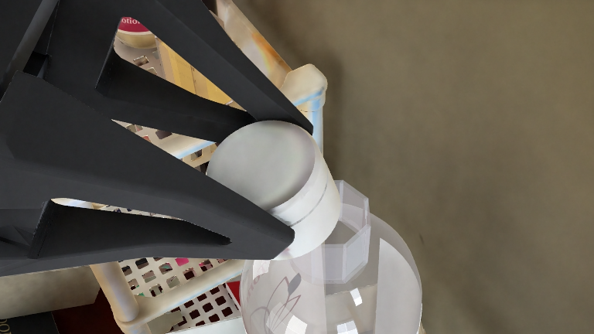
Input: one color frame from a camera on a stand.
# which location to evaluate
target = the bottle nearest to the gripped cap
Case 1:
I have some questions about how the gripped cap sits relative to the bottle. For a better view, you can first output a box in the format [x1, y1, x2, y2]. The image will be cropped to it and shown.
[160, 34, 460, 334]
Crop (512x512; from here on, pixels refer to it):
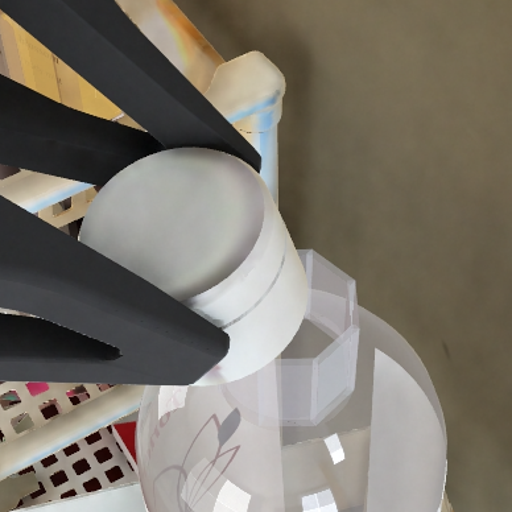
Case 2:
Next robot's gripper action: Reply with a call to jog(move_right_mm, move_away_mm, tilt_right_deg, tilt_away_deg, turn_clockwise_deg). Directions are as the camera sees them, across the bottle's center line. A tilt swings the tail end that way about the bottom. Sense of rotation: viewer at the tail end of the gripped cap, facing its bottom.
jog(12.2, 3.9, 13, 3, 0)
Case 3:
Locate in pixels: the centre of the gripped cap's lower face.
(215, 301)
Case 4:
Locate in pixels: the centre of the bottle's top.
(285, 304)
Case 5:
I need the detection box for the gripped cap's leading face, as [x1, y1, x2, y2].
[124, 224, 307, 386]
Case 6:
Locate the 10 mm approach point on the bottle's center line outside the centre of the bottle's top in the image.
(286, 270)
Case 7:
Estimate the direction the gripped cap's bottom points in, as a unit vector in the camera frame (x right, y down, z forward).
[0.25, 0.58, 0.78]
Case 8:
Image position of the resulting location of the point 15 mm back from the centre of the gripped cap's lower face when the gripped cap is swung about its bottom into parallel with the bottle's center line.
(211, 246)
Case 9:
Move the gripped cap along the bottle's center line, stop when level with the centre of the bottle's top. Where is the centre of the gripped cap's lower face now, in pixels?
(216, 324)
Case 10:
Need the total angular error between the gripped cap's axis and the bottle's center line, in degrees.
13
